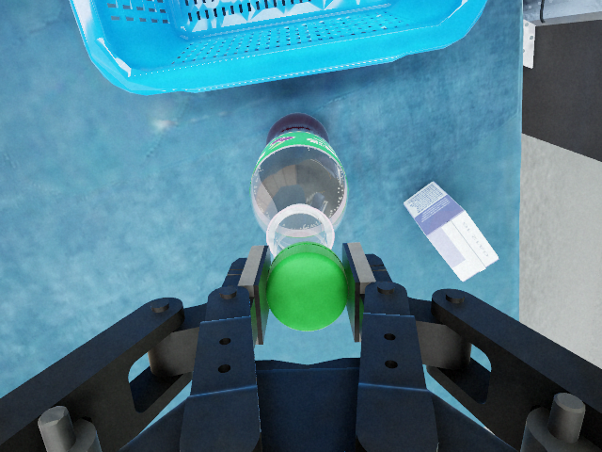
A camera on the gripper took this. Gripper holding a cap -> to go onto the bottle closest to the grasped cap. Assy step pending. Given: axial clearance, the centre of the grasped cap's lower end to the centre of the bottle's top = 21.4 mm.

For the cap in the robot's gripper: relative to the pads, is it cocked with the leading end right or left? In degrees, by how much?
left, 1°
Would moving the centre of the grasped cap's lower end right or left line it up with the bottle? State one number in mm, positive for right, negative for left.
-2.1
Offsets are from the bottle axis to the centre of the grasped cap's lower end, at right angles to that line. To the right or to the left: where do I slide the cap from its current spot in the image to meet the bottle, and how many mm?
To the left, 2.1 mm
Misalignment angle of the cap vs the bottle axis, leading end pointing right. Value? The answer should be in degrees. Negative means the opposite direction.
0
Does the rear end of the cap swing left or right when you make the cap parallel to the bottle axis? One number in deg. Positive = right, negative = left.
0
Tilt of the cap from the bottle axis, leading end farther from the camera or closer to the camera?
farther
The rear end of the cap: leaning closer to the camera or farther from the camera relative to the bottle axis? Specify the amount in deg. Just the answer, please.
closer, 13°
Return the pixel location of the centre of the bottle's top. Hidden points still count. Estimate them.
[300, 253]
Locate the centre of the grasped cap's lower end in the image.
[306, 278]
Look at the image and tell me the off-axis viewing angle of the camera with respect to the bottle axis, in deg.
28°
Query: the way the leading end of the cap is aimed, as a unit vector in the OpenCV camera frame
[0.00, -0.19, 0.98]
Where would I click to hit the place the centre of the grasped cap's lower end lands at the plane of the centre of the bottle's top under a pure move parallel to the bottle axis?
[305, 253]
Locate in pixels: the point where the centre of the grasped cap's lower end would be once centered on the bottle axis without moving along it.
[301, 279]
